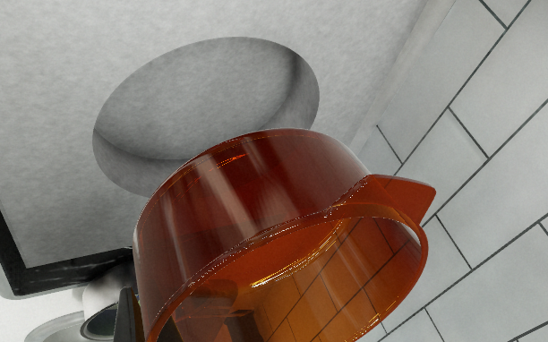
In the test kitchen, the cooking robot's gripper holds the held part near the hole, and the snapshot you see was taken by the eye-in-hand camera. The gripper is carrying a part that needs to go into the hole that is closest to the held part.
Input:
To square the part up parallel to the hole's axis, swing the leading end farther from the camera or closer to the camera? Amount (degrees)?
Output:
Closer, 10.8 degrees

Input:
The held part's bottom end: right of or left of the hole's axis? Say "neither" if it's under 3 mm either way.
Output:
neither

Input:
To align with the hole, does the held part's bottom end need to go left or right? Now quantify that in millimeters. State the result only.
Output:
Left, 1 mm

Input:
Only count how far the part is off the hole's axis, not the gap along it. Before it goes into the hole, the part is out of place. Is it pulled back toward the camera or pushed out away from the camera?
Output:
Pushed out

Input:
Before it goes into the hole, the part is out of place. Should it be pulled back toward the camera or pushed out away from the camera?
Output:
Pulled back

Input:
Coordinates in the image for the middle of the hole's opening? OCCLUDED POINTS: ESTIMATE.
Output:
(215, 132)

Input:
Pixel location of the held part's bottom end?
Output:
(253, 219)

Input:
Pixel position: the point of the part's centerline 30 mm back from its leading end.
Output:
(287, 291)

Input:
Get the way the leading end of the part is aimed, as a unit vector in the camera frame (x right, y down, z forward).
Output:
[-0.38, -0.66, 0.65]

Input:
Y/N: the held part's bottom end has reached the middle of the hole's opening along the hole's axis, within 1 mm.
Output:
No

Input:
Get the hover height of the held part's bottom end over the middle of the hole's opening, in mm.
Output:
37 mm

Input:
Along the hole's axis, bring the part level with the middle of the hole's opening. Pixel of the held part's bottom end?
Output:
(221, 138)
